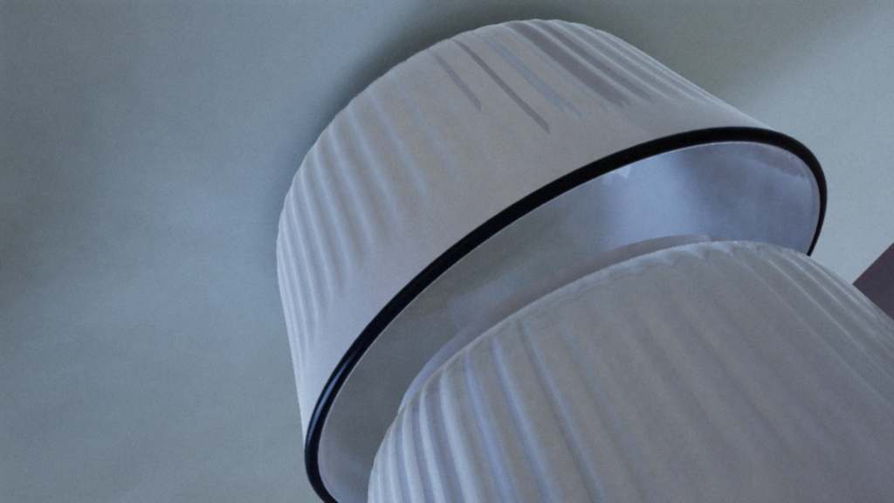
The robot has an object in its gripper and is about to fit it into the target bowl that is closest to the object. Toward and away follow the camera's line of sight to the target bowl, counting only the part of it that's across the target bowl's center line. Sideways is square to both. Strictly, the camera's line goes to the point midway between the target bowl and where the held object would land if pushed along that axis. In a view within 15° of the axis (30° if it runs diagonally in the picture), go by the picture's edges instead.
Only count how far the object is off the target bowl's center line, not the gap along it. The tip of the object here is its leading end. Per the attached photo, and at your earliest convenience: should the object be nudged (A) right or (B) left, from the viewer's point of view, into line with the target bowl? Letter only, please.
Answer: A
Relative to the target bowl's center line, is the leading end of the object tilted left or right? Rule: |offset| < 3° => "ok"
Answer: right
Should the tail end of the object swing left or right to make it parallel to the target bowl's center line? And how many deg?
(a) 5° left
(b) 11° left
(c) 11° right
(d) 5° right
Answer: d
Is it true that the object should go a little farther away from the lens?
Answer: Yes
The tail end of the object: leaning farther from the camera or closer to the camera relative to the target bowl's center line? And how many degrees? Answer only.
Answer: farther, 1°
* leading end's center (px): [579, 360]
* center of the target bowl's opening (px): [581, 355]
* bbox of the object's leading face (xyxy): [394, 231, 757, 463]
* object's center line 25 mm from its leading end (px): [643, 481]
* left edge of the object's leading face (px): [408, 452]
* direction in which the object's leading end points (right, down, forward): [-0.37, -0.77, 0.52]
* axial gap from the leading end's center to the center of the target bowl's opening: 5.2 mm
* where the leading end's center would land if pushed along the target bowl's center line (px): [565, 338]
